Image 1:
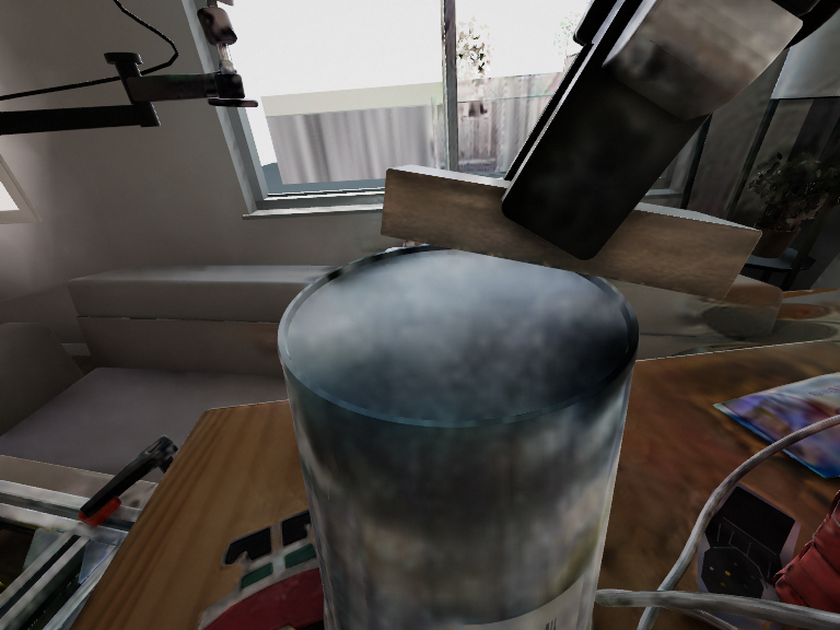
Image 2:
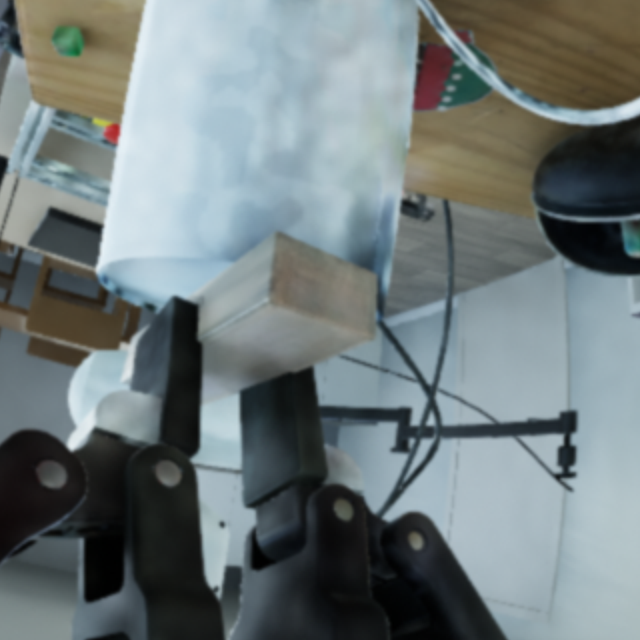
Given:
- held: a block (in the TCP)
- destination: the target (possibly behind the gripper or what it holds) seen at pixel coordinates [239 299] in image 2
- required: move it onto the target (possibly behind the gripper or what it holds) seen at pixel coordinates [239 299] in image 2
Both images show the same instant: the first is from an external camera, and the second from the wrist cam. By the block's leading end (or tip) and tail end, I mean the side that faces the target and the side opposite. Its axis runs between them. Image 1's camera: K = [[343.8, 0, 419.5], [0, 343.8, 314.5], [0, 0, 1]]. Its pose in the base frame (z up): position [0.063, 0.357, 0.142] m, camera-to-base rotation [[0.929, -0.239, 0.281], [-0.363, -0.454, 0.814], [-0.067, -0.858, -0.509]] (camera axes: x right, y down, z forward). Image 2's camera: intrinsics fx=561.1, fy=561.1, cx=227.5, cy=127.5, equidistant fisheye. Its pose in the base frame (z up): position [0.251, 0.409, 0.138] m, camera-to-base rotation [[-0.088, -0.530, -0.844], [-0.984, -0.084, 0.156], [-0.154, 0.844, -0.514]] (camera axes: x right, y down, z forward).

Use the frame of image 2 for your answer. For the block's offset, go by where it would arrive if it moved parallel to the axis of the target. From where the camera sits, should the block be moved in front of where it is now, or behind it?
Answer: behind
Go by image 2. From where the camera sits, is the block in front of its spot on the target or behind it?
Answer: in front
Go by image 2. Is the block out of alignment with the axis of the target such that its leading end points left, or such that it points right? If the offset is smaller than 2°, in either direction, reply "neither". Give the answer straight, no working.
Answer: neither
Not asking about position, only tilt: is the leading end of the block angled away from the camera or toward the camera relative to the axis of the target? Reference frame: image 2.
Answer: away
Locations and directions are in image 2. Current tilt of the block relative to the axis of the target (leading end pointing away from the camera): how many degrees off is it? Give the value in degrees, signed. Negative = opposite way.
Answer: +12
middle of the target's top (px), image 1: x=449, y=304
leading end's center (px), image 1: x=536, y=252
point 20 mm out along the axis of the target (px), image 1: x=447, y=225
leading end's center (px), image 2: x=233, y=312
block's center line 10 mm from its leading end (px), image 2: x=226, y=350
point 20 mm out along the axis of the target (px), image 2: x=228, y=367
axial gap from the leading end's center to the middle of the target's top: 9.5 mm
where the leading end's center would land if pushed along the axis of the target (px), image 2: x=239, y=275
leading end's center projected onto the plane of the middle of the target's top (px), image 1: x=532, y=286
